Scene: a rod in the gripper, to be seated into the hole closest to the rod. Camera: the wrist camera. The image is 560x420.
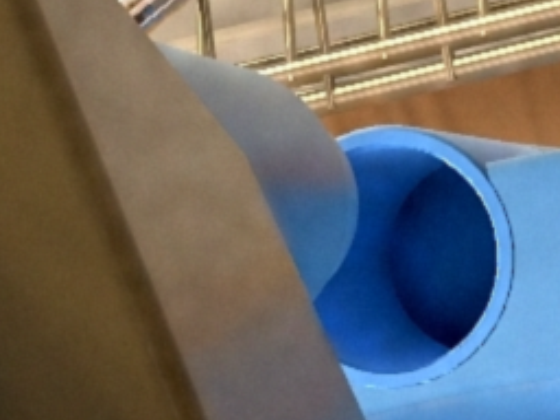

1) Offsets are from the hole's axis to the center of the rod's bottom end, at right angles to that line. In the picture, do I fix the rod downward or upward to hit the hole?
Fix it downward in the picture.
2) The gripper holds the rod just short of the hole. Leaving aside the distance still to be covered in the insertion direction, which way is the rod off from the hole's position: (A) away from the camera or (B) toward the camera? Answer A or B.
A
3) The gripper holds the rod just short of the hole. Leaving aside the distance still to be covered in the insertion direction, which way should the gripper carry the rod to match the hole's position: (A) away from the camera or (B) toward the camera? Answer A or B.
B
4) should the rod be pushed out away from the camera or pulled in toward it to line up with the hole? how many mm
pulled in toward the camera, 5 mm
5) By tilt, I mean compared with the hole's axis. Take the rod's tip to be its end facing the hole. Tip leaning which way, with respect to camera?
Away from the camera.
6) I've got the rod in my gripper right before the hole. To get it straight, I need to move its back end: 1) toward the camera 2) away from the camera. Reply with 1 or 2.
2
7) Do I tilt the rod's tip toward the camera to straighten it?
Yes.
